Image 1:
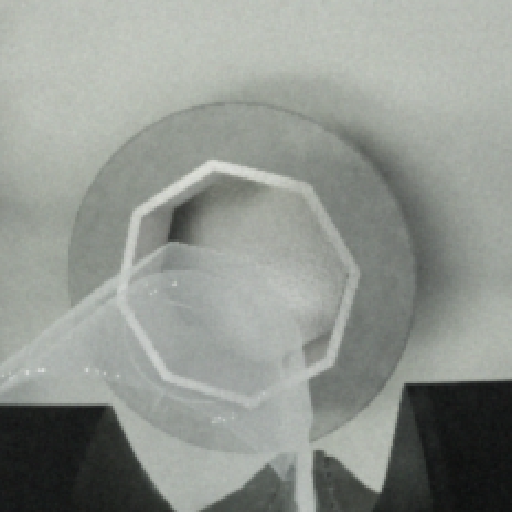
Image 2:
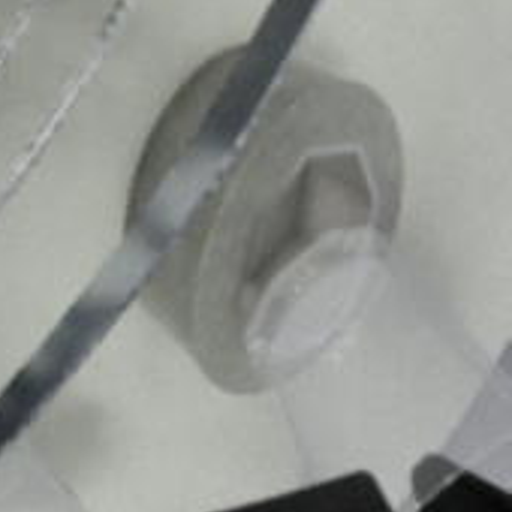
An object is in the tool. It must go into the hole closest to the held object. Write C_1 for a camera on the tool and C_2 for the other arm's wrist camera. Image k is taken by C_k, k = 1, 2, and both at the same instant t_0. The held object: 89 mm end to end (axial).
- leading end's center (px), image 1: (195, 339)
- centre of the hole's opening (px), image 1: (232, 287)
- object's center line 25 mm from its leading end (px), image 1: (178, 380)
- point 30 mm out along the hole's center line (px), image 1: (210, 307)
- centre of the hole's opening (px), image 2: (312, 251)
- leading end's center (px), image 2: (313, 299)
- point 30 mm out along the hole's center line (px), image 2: (365, 295)
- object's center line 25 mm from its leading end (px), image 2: (350, 354)
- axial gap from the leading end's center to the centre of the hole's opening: 17 mm
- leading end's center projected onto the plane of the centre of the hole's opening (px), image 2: (283, 274)
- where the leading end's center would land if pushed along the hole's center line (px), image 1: (208, 325)
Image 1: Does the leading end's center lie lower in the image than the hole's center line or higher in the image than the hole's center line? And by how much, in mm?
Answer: 14 mm lower
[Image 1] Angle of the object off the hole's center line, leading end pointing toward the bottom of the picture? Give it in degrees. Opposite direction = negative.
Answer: -12
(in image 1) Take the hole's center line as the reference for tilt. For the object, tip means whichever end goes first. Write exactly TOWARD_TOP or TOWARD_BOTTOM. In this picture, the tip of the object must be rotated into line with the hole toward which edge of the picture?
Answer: TOWARD_BOTTOM
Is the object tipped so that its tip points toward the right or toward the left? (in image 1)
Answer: Its tip points toward the left.
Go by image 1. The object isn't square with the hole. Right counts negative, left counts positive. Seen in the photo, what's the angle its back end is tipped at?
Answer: -4°
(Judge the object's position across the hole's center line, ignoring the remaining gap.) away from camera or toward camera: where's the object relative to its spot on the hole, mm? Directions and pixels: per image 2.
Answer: toward camera, 9 mm
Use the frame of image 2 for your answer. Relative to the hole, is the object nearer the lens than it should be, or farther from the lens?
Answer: Nearer
